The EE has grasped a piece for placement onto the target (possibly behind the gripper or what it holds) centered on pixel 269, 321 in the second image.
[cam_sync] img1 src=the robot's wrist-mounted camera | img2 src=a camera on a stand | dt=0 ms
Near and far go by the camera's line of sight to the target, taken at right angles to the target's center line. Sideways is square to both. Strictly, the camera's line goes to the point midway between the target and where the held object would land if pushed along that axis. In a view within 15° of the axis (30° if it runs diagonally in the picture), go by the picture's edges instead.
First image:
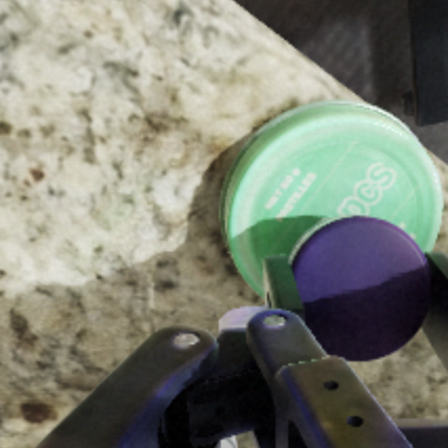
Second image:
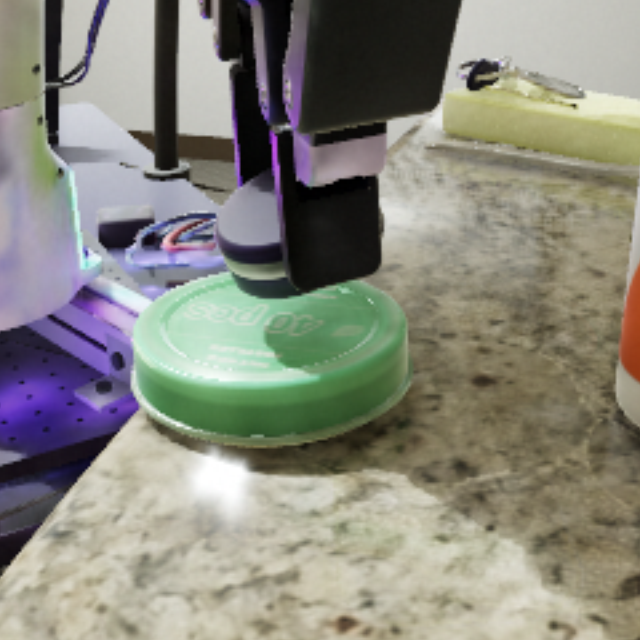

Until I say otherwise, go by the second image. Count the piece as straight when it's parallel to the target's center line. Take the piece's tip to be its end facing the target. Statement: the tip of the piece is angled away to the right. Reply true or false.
true
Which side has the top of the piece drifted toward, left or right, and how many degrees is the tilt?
Left, 19°
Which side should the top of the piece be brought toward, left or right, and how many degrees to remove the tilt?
Right, 19°
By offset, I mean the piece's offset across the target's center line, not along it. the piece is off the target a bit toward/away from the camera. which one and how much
away, 3 mm
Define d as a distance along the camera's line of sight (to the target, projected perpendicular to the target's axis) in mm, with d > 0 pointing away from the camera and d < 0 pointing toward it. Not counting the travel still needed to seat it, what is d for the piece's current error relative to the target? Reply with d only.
3
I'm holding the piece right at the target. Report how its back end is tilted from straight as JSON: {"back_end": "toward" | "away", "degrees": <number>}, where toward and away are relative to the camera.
{"back_end": "toward", "degrees": 12}
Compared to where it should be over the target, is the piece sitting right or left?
right
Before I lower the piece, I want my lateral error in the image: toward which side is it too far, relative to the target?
The right.
